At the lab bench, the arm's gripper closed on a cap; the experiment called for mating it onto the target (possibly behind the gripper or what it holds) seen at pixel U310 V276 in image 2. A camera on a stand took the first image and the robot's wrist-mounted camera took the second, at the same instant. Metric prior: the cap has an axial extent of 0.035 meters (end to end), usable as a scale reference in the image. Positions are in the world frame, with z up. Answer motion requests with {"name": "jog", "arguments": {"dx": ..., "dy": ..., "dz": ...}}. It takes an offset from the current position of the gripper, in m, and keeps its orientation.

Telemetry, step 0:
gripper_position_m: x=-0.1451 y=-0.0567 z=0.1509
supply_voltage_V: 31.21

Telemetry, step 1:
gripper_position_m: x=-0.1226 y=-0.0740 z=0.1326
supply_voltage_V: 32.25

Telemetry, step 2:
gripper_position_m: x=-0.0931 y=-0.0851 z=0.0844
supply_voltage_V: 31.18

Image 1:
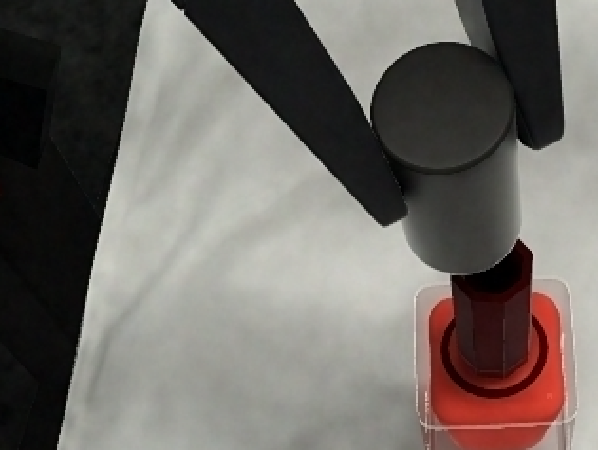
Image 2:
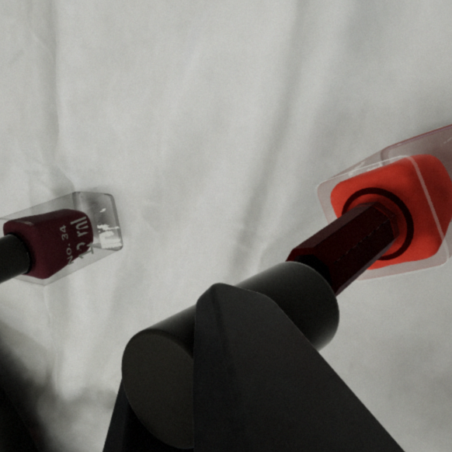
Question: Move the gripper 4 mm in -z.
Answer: {"name": "jog", "arguments": {"dx": 0.0000, "dy": 0.0000, "dz": -0.0040}}

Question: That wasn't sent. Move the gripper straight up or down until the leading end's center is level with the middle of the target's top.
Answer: {"name": "jog", "arguments": {"dx": 0.0000, "dy": 0.0000, "dz": -0.0122}}
